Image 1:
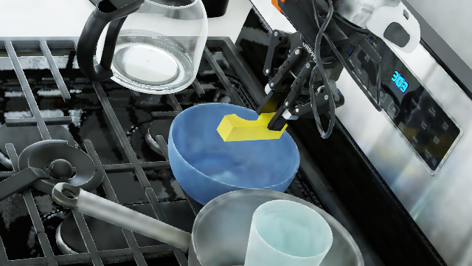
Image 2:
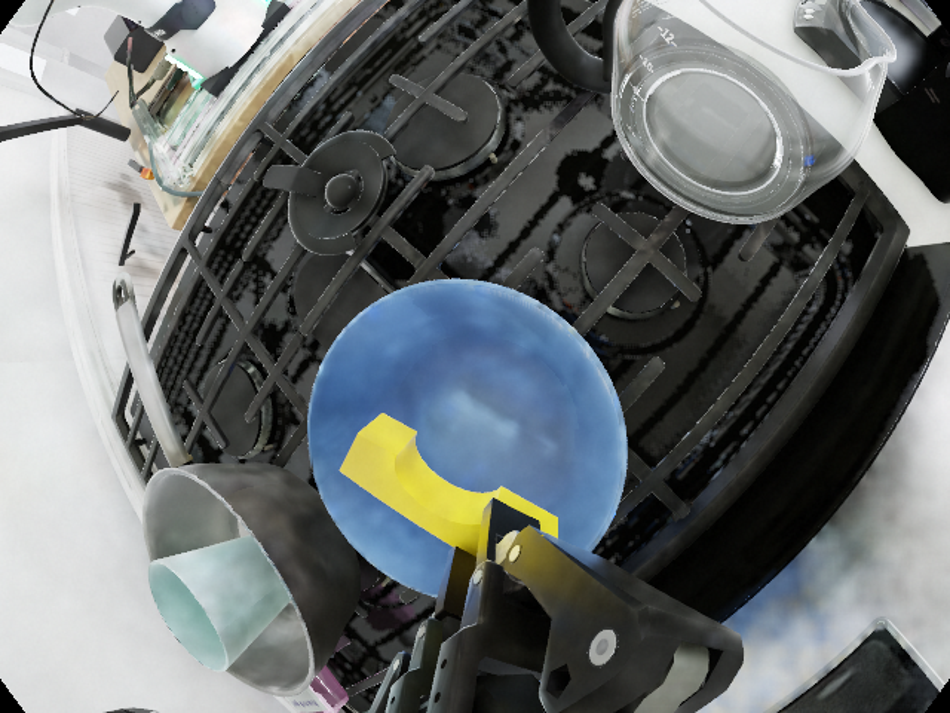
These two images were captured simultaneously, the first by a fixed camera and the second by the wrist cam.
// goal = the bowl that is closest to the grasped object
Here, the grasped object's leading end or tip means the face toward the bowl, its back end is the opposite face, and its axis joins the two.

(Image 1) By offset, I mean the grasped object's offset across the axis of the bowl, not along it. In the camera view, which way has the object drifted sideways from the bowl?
To the right
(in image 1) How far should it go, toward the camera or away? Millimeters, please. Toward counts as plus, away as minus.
+9 mm
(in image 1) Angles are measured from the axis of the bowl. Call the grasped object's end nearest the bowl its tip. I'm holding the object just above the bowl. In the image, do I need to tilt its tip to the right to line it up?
Yes
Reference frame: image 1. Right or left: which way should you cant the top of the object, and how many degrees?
Left, 11 degrees
